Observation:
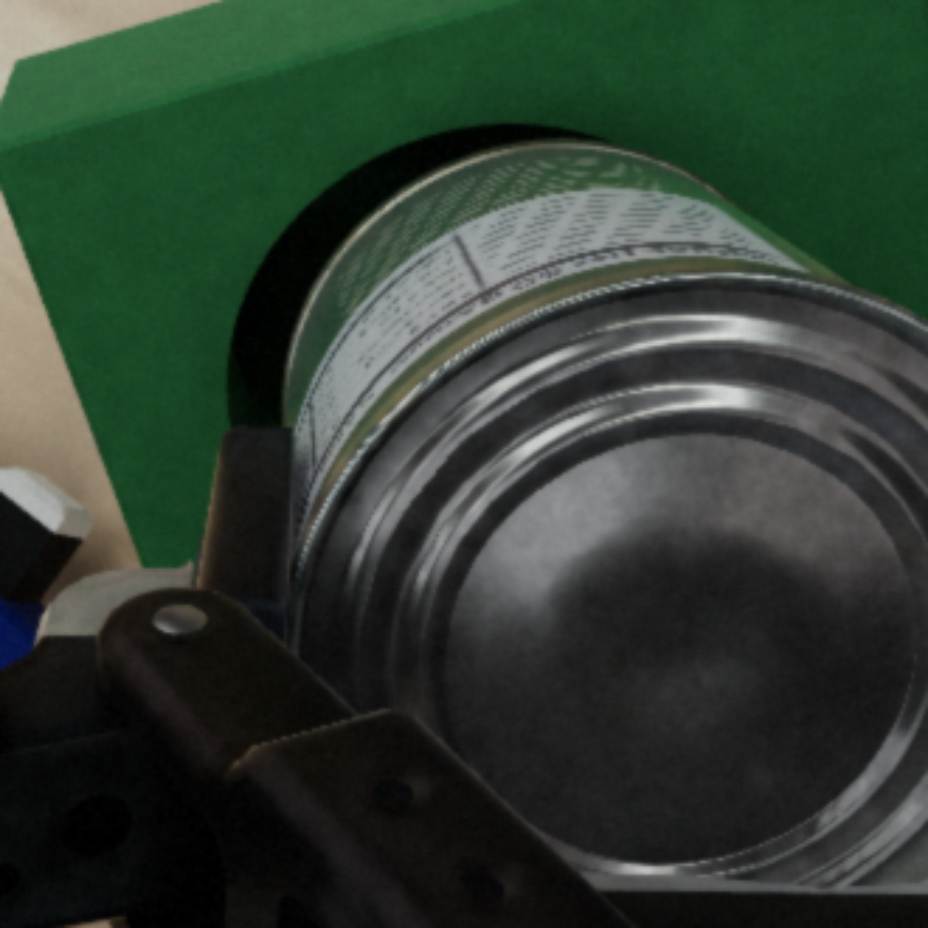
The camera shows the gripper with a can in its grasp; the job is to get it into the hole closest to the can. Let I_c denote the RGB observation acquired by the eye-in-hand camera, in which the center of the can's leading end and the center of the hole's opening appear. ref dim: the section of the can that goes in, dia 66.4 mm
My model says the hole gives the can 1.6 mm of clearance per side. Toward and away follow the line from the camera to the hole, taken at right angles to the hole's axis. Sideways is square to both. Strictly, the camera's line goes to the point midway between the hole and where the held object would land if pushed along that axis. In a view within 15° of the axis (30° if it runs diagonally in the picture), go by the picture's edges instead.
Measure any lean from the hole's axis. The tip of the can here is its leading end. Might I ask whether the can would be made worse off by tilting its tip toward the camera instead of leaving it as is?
No
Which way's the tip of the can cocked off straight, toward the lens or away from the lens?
Away
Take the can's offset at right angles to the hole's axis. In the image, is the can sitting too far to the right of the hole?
Yes
